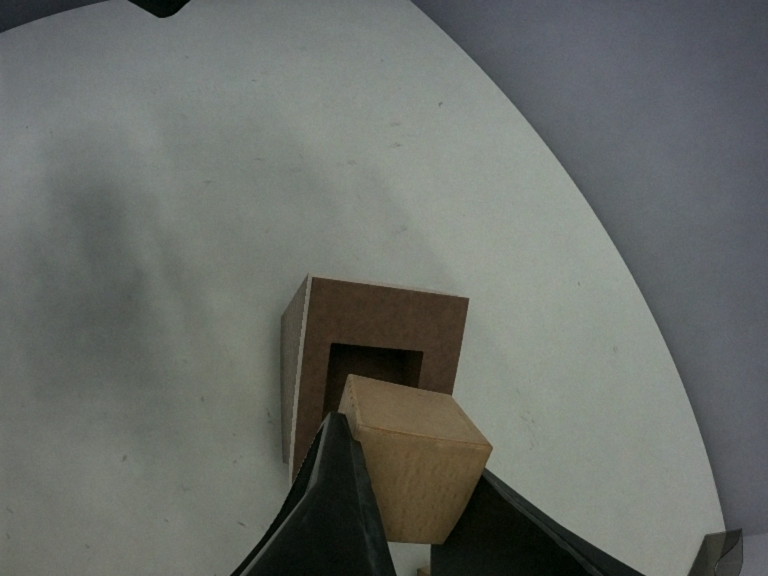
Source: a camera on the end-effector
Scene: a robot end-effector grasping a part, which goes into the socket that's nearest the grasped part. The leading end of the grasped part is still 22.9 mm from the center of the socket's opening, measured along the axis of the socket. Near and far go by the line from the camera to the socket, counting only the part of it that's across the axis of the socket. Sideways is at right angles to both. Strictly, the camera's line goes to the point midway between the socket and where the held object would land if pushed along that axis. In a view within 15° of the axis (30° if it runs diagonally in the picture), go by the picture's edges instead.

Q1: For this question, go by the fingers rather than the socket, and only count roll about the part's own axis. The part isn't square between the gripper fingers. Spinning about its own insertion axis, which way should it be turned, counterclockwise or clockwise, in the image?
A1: clockwise
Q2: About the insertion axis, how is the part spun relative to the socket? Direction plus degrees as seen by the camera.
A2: CW 7.3°
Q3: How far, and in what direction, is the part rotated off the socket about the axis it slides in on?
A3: 7.3 degrees clockwise
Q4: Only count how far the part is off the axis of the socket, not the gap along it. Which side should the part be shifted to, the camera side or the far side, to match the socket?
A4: The camera side, 2.9 mm.
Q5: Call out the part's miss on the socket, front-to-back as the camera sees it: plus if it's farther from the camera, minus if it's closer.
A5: +2.9 mm
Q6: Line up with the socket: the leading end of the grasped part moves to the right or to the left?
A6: right
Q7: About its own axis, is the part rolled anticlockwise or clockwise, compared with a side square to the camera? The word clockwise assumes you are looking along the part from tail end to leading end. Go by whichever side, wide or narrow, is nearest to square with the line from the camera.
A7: clockwise
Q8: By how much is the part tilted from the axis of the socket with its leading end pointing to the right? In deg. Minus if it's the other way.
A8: 5.5
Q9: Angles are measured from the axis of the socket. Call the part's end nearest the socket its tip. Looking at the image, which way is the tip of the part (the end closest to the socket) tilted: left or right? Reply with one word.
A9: right
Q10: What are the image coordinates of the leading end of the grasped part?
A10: (386, 431)
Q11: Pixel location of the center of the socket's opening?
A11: (372, 392)
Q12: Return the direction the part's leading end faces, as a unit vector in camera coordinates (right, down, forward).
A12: [-0.15, -0.12, 0.98]
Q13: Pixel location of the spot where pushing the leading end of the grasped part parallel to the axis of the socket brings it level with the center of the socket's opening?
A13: (370, 401)
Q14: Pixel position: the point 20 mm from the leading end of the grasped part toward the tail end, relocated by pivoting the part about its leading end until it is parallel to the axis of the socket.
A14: (406, 467)
